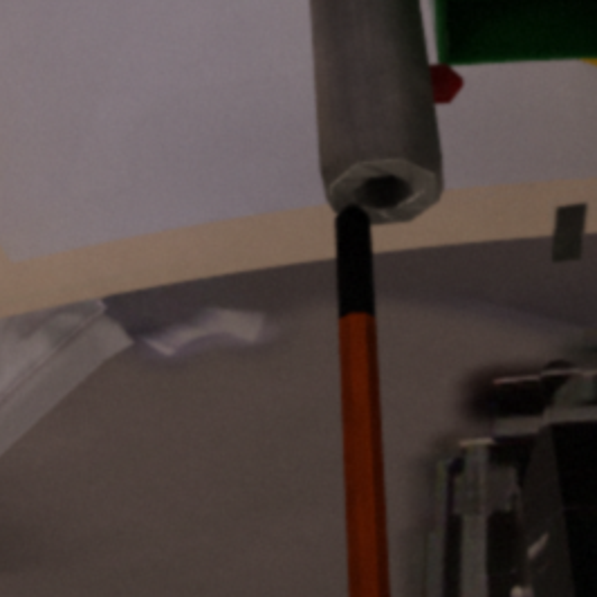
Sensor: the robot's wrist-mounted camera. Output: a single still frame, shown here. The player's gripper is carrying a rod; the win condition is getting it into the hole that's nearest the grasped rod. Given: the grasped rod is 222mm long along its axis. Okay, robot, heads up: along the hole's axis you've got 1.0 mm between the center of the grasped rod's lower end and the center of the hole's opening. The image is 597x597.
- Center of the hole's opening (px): [384, 193]
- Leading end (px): [352, 211]
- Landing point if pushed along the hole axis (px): [351, 207]
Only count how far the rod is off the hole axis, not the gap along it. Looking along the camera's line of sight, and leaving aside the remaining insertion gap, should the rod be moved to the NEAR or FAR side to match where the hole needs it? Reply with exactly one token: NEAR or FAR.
NEAR
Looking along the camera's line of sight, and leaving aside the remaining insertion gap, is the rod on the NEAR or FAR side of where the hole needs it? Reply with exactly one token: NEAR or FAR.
FAR
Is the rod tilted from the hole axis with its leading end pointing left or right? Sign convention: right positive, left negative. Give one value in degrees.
1.4
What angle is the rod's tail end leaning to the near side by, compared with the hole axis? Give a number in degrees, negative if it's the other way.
0.7
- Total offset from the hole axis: 7.5 mm
